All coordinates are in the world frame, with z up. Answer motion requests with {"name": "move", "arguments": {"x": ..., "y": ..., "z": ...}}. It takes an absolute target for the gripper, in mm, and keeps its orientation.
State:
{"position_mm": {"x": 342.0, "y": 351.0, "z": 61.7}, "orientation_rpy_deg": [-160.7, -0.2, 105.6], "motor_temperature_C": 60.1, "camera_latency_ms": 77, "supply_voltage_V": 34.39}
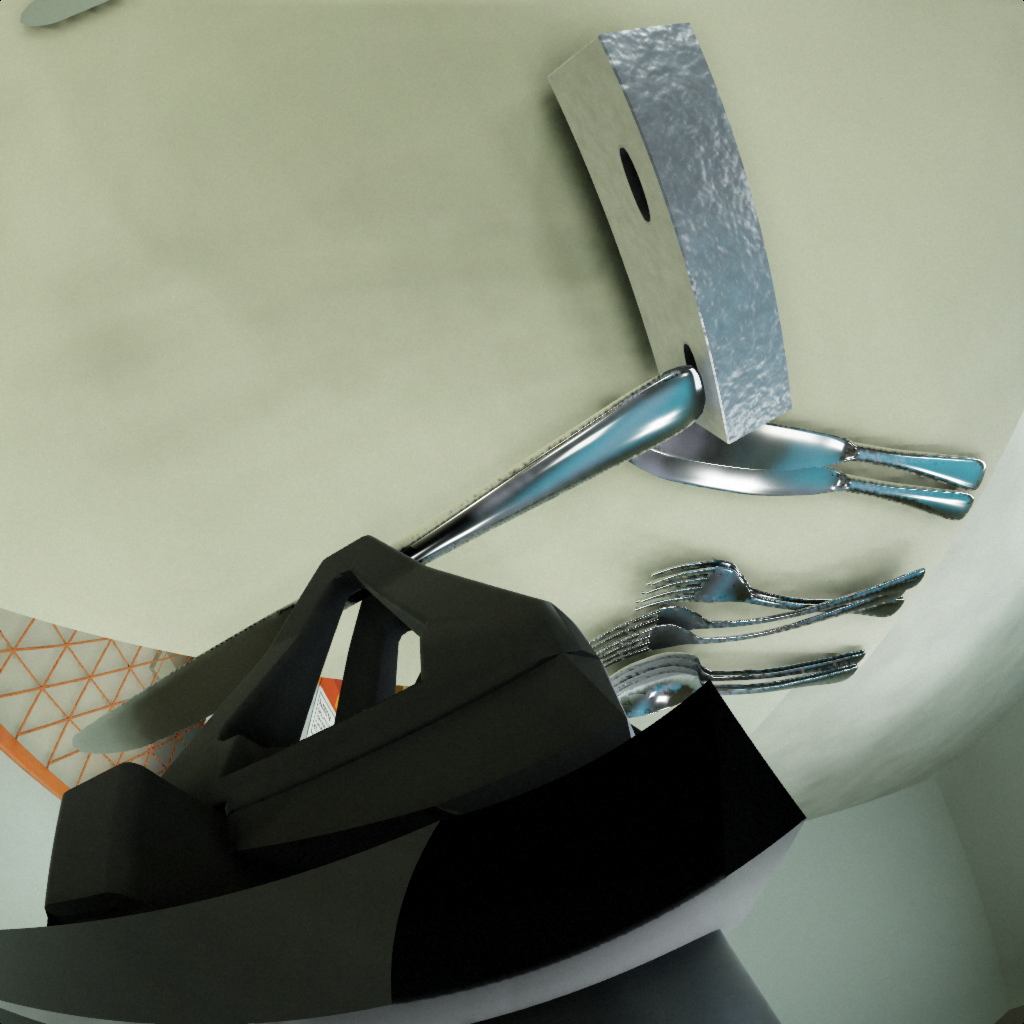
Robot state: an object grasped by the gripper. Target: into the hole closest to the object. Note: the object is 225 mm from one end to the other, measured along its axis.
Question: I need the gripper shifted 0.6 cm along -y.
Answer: {"name": "move", "arguments": {"x": 342.0, "y": 345.0, "z": 61.7}}
